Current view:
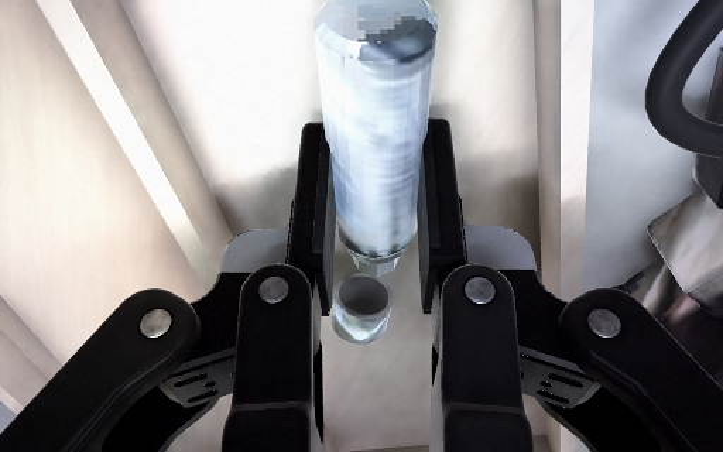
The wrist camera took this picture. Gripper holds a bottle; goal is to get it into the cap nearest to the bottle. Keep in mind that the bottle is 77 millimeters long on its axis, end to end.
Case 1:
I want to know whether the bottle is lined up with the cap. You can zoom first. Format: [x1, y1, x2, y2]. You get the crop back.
[220, 100, 480, 360]
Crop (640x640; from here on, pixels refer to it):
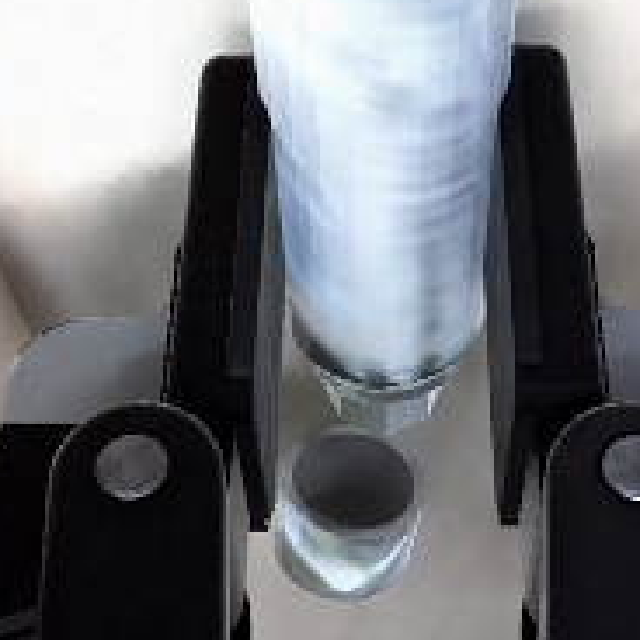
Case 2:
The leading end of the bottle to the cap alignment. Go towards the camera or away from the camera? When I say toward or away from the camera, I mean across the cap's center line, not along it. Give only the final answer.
towards
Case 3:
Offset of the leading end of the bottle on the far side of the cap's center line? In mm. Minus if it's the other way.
4
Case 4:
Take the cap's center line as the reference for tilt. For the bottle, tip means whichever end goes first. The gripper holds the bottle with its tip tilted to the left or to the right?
The tip is tilted to the right.
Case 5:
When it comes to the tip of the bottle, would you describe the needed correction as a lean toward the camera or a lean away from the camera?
Toward
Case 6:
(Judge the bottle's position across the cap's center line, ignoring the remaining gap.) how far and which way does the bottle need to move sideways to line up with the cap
1 mm left
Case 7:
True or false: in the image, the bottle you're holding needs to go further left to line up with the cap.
True
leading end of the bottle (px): x=383, y=384
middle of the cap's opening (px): x=353, y=480
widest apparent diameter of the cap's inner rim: 124 px
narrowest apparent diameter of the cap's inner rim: 95 px
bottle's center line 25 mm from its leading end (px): x=383, y=249
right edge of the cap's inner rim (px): x=415, y=493
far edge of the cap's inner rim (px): x=363, y=434
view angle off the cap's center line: 41°
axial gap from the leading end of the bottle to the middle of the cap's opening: 13 mm
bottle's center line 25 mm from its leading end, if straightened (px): x=419, y=216
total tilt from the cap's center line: 14°
